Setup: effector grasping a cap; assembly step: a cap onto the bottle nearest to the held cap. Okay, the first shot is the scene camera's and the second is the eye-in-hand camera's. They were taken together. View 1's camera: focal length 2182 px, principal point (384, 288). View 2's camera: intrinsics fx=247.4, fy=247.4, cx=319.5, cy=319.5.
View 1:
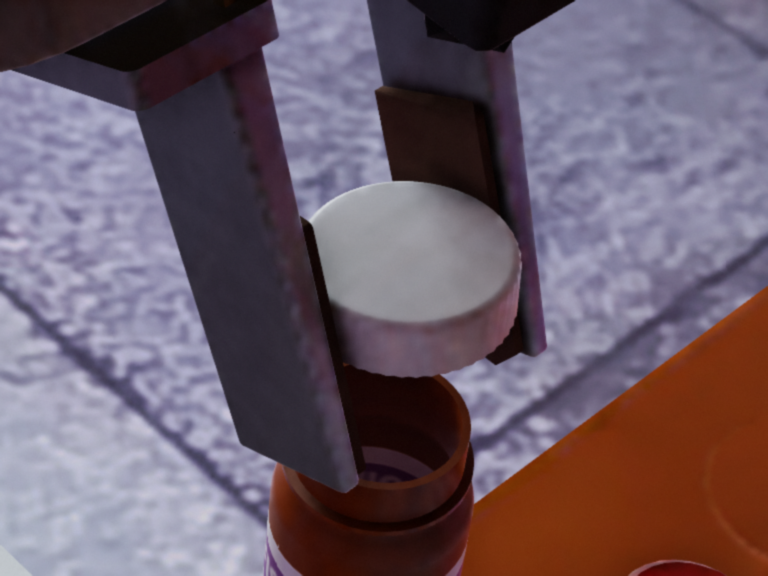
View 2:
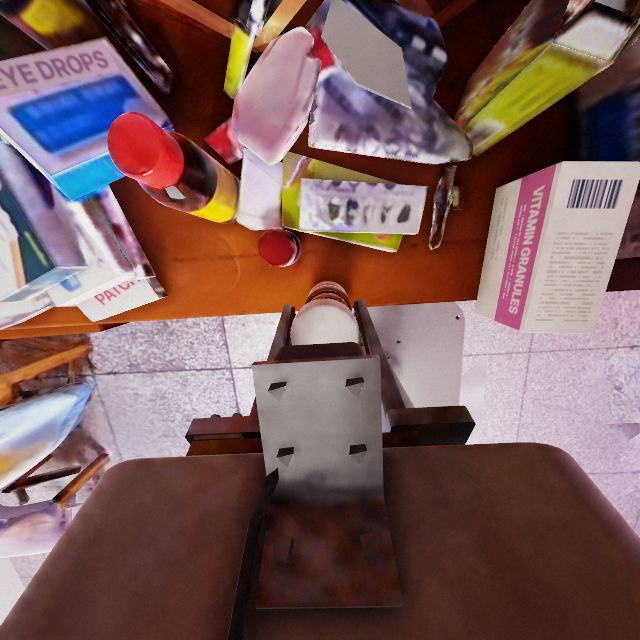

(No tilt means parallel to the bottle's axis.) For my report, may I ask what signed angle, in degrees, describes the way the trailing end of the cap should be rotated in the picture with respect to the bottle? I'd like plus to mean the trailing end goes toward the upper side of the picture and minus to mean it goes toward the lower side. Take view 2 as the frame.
+4.6°
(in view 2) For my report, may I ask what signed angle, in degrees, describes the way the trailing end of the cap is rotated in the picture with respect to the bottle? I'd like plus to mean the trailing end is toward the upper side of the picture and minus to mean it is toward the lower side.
-4.6°
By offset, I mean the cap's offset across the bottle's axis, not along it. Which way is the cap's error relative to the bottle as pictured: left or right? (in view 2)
Left
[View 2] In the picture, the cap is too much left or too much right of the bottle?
Too much left
